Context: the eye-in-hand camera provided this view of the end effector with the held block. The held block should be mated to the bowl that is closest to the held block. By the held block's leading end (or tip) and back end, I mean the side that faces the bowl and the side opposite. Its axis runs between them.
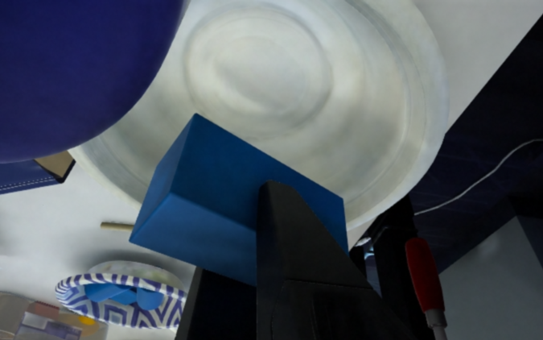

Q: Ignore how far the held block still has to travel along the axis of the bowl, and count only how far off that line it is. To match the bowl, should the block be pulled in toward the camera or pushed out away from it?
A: Pushed out
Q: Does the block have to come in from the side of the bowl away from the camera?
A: No
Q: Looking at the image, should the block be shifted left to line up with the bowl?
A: Yes
